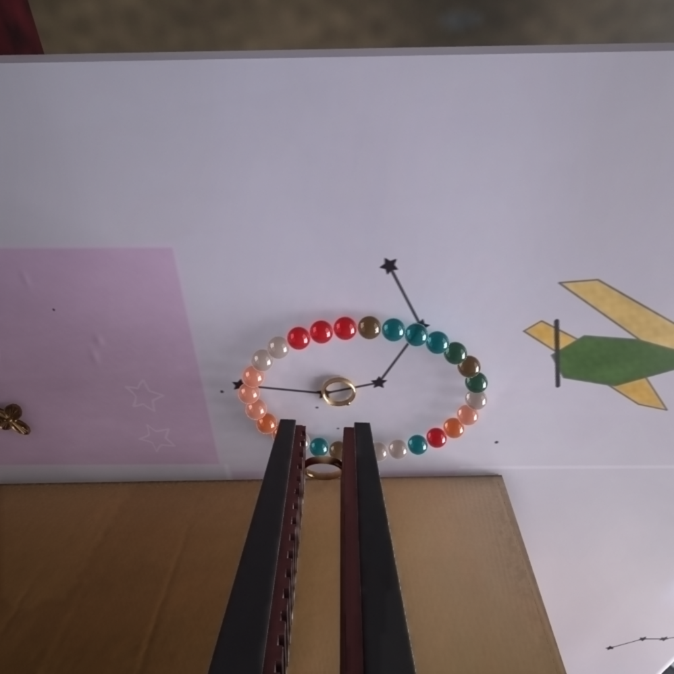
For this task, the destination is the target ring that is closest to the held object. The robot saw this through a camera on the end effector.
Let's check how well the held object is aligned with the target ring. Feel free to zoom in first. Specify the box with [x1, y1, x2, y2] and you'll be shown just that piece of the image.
[210, 340, 400, 530]
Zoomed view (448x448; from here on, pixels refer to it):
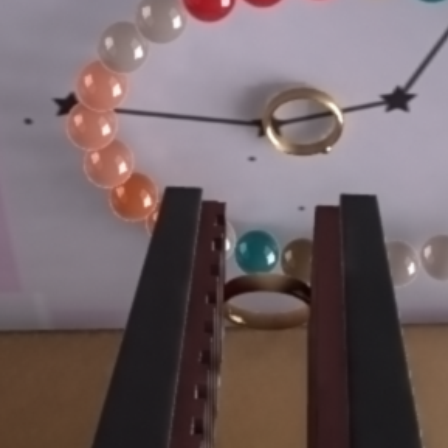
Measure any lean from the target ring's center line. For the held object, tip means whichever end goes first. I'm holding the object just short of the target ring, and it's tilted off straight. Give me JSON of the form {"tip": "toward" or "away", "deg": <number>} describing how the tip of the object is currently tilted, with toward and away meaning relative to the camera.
{"tip": "toward", "deg": 16}
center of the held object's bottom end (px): (264, 294)
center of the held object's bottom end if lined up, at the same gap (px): (306, 295)
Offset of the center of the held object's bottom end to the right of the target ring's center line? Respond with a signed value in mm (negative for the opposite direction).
-5.4
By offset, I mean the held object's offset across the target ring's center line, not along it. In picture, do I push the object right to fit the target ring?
Yes
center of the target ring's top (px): (304, 128)
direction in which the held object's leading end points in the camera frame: [0.02, -0.75, 0.66]
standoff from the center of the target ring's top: 32.5 mm
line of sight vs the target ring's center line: 40 deg
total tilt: 16 deg
